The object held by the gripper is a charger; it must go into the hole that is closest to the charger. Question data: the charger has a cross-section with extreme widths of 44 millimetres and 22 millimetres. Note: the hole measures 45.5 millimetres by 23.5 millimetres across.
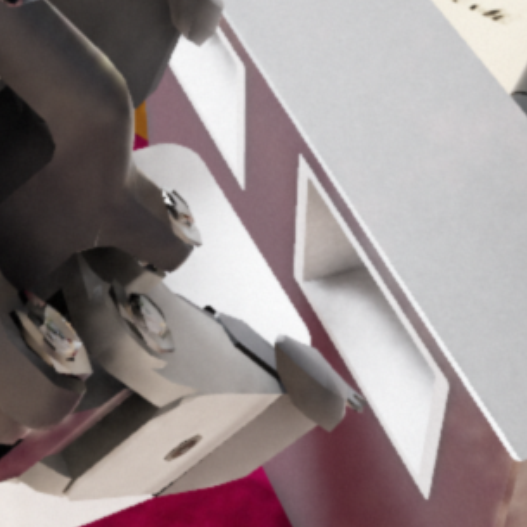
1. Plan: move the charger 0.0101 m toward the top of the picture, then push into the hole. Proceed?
No. That move goes the wrong way. Swing the charger's tail end 4° toward the top of the picture and 4° to the far side, pivoting on its leading end. Turn it 9° counterclockwise, as seen from its tail end. Move the charger 0.0101 m toward the bottom of the picture. Then guide it straight in.
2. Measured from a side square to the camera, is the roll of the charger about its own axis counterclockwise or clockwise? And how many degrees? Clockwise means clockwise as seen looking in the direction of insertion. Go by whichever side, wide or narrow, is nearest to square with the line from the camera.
counterclockwise, 33°
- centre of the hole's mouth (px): [362, 323]
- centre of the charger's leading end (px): [247, 286]
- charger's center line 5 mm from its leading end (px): [217, 296]
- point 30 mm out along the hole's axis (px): [179, 374]
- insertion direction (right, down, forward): [0.90, -0.28, 0.34]
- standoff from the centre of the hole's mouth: 0.0163 m
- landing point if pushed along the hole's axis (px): [345, 260]
